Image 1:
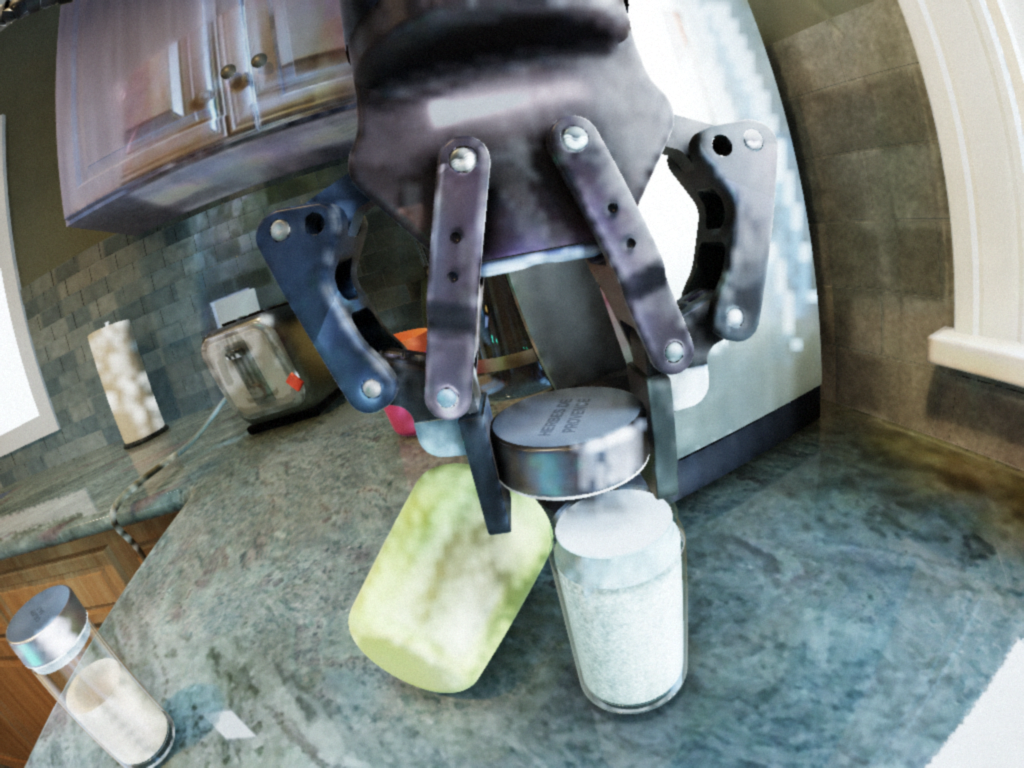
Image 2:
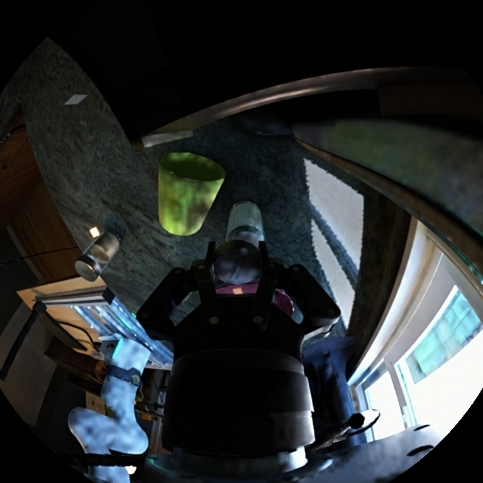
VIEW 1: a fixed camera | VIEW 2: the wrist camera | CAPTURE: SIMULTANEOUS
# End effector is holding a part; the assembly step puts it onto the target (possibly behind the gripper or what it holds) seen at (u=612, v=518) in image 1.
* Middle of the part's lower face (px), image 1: [572, 458]
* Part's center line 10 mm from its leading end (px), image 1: [568, 427]
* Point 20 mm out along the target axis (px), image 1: [603, 462]
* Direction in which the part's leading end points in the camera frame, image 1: [0.18, 0.94, 0.29]
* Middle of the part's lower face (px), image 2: [236, 258]
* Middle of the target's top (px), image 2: [245, 246]
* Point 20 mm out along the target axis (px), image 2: [245, 258]
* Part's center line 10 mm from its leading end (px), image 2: [237, 265]
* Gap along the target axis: 22.4 mm
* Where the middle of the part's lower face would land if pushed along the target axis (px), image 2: [237, 245]
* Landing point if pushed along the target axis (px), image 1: [585, 520]

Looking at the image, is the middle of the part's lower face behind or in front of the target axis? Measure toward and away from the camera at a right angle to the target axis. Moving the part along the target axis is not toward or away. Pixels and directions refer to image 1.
Behind

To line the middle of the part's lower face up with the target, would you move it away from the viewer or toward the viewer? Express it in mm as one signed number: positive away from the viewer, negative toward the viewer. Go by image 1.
-1.3

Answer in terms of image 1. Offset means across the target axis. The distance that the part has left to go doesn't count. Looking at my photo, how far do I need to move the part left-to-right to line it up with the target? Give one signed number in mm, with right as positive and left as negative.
+8.6 mm

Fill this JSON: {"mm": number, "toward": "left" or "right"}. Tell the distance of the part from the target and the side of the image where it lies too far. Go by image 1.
{"mm": 8.6, "toward": "left"}

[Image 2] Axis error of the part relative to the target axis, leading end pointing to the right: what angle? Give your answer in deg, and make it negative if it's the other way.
-3.2

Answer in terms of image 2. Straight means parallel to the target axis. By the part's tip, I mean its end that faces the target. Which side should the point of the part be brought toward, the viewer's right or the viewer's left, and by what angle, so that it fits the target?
The viewer's right, 3.2°

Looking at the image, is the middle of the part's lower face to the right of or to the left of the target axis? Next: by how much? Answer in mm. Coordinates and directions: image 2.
Left, 8.6 mm

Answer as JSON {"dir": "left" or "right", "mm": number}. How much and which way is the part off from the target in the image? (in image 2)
{"dir": "left", "mm": 8.6}
